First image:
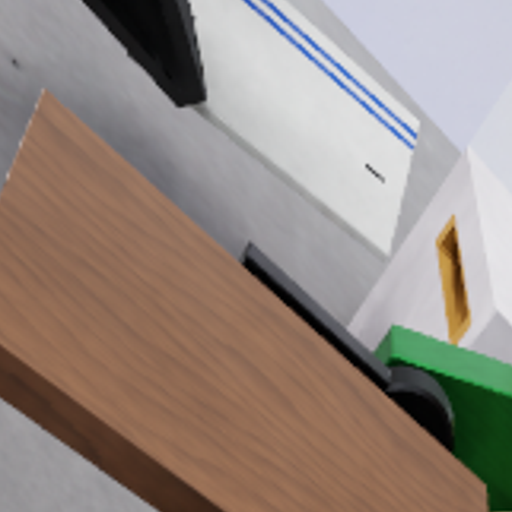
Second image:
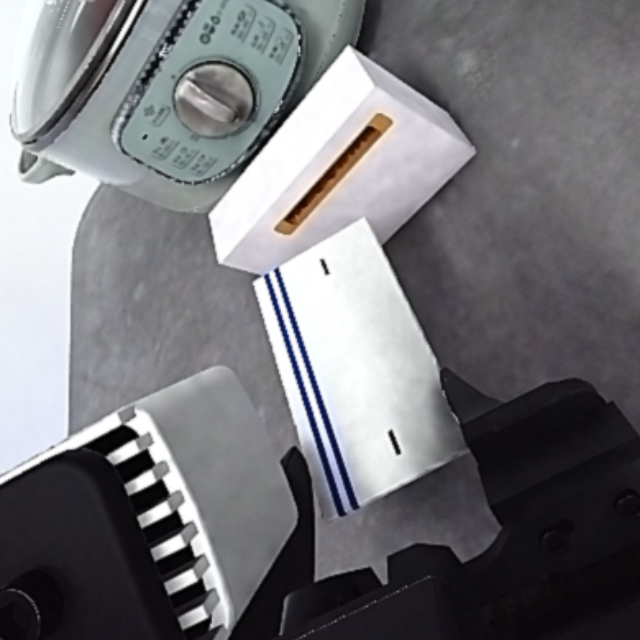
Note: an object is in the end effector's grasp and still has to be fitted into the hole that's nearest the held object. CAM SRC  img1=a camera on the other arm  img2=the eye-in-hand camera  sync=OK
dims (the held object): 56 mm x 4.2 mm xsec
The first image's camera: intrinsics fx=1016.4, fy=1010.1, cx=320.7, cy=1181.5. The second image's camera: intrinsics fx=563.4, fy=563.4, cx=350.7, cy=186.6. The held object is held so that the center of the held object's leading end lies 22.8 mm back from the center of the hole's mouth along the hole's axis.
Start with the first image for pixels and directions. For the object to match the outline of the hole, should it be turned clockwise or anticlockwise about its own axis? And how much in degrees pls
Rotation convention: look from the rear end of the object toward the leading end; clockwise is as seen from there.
21 degrees anticlockwise

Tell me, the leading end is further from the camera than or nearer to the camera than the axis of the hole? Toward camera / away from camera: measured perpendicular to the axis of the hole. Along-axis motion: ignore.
Further

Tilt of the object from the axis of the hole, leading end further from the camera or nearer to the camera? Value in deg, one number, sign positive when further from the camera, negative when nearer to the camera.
-4

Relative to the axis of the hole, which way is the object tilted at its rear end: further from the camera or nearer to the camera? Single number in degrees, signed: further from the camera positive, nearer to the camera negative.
+4

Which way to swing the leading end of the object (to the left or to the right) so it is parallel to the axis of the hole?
Left

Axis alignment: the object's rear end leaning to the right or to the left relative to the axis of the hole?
Left
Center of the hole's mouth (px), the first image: (452, 279)
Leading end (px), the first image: (402, 193)
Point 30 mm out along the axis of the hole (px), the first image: (388, 215)
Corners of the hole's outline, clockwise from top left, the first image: (454, 223), (468, 315), (451, 338), (438, 246)
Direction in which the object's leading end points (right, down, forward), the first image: [0.85, 0.24, 0.47]
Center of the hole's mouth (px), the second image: (331, 178)
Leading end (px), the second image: (309, 250)
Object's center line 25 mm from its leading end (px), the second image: (328, 300)
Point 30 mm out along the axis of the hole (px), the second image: (352, 226)
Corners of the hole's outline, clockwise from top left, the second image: (369, 124), (382, 132), (296, 226), (282, 220)
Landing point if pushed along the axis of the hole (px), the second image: (296, 213)
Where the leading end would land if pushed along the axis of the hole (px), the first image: (449, 241)
